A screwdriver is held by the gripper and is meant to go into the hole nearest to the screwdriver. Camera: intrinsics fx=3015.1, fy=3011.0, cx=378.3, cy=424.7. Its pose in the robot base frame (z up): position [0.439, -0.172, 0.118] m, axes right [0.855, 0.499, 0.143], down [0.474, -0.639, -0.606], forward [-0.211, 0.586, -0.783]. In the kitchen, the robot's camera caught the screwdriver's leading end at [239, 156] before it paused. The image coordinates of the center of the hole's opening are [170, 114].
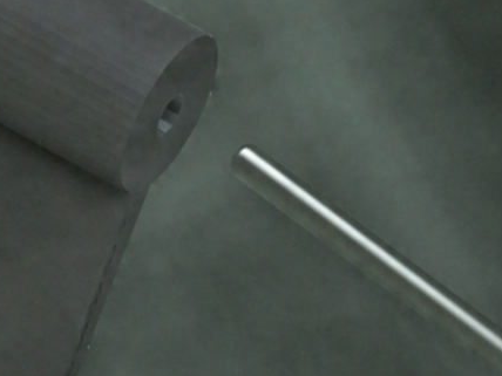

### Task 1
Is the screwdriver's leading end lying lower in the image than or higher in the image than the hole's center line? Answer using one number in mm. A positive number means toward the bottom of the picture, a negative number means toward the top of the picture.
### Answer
0.5
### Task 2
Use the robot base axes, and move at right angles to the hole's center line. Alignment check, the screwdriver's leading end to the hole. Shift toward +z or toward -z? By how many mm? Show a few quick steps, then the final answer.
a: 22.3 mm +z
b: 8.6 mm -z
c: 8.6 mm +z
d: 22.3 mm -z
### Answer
Move toward the bottom of the picture ≈ -0.5 mm, along [0.00, -0.77, -0.64]
Move further from the camera ≈ -10.8 mm, along [0.00, 0.64, -0.77]
z: -0.5 × -0.64 + -10.8 × -0.77 = 8.6 mm
Answer: c
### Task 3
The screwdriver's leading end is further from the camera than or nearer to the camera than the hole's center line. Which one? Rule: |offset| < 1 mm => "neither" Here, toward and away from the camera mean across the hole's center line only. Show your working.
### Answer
Leading end at [239, 156], hole at [170, 114]
Gap along the axis ≈ 7.1 mm
Pushed straight in, it lands at [192, 131]
Its miss has a component of 27.1 px further from the camera
Scale that way ≈ 2.52 px/mm
Offset = 27.1 / 2.52 = 10.8 mm
Answer: further
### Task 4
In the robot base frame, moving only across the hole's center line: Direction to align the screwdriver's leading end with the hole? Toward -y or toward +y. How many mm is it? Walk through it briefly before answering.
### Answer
Move toward the bottom of the picture ≈ -0.5 mm, along [0.00, -0.77, -0.64]
Move further from the camera ≈ -10.8 mm, along [0.00, 0.64, -0.77]
y: -0.5 × -0.77 + -10.8 × 0.64 = -6.5 mm
Answer: 6.5 mm -y
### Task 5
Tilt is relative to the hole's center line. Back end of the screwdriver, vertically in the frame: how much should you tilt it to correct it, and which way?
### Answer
7°, up
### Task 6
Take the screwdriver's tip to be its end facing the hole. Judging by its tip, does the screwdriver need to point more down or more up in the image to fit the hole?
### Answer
down
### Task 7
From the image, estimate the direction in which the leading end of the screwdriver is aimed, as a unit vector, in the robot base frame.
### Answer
[-0.98, 0.21, -0.06]
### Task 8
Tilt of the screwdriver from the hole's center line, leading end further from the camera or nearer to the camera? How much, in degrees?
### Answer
10° further
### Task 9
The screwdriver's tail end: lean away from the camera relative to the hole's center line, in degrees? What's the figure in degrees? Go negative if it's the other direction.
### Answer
-10
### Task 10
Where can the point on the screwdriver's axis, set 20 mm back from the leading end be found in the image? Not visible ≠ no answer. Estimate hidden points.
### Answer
[353, 241]
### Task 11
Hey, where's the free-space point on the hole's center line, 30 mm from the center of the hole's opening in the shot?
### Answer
[375, 226]
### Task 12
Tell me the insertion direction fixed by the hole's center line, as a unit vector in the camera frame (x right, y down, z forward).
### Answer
[-0.85, -0.48, 0.21]
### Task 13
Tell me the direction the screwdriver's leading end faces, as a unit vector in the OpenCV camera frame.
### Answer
[-0.74, -0.56, 0.37]
